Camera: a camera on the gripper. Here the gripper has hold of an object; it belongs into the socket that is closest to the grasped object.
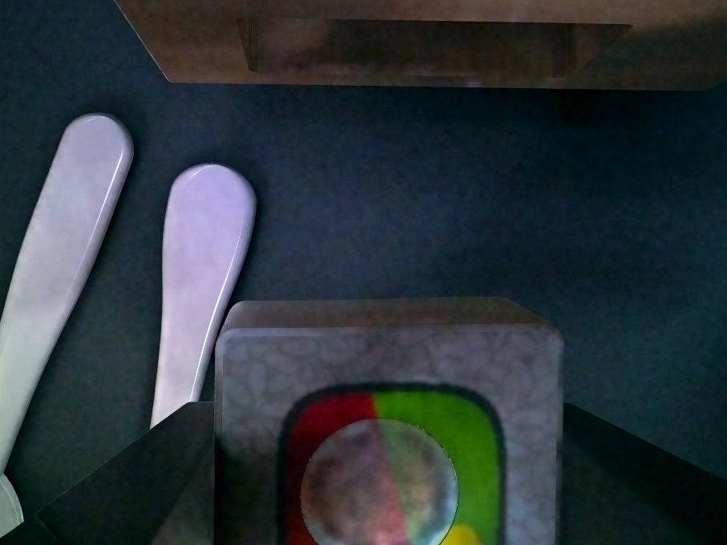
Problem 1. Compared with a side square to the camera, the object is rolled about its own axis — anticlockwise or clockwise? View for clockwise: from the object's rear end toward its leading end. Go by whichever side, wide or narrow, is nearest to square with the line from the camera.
Clockwise
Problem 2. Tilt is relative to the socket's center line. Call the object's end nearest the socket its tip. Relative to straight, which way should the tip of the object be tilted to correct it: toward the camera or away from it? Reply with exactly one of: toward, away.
away
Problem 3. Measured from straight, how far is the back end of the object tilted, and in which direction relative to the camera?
7°, away from the camera
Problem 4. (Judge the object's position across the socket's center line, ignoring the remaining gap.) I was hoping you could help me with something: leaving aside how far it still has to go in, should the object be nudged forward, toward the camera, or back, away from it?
forward
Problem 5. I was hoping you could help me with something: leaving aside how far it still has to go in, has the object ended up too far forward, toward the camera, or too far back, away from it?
back
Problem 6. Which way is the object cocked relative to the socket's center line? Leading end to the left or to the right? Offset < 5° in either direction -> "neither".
neither
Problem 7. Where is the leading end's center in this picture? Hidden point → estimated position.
(381, 308)
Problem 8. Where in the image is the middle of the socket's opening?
(421, 51)
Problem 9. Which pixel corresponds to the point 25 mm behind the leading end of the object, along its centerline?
(381, 518)
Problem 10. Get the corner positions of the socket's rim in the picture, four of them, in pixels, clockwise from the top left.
(235, 17), (636, 24), (568, 77), (249, 72)
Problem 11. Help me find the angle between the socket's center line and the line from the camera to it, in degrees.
76°
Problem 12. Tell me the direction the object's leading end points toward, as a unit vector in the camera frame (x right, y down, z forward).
[0.00, -1.00, -0.07]
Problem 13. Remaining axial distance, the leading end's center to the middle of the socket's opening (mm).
28 mm
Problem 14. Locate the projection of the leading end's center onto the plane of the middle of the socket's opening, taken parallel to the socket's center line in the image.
(384, 67)
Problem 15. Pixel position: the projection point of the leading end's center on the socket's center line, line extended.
(419, 310)
